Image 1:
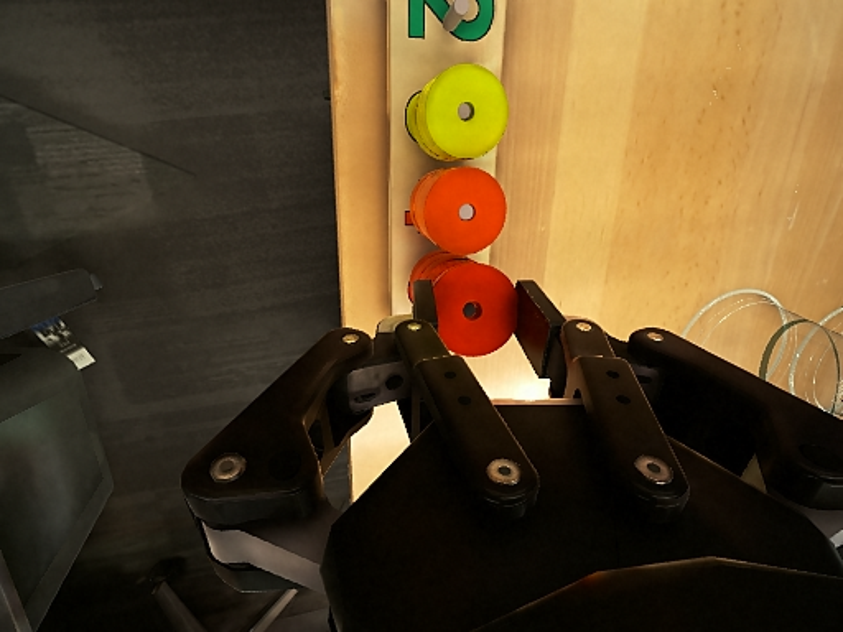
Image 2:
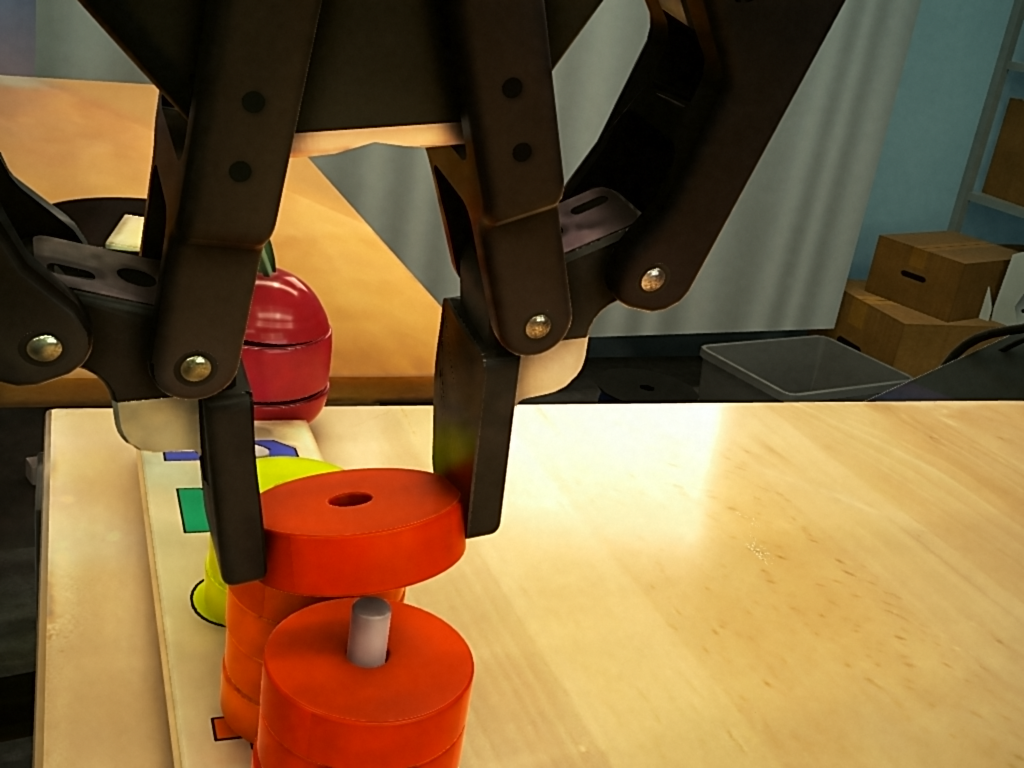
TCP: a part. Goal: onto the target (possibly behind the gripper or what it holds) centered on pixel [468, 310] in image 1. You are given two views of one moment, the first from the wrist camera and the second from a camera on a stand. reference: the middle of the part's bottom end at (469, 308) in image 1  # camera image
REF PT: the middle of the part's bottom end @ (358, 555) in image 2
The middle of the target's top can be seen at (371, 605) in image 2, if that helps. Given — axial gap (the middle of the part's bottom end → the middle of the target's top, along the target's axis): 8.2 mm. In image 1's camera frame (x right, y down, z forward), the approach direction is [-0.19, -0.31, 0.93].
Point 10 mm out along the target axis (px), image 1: (475, 317)
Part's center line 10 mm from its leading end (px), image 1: (473, 310)
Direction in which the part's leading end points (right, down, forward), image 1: [-0.06, -0.10, 0.99]
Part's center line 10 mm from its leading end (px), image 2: (354, 499)
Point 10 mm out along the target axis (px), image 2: (377, 555)
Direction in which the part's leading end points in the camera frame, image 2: [0.05, 0.98, 0.21]
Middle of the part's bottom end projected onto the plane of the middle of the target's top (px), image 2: (354, 596)
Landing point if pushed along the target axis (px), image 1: (463, 303)

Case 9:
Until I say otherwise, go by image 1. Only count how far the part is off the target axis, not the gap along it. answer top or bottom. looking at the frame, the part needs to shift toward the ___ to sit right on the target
bottom

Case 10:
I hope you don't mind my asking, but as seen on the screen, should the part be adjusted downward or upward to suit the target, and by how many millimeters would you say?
Downward, 3.3 mm

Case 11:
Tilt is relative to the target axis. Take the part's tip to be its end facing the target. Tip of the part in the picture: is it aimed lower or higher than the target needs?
lower
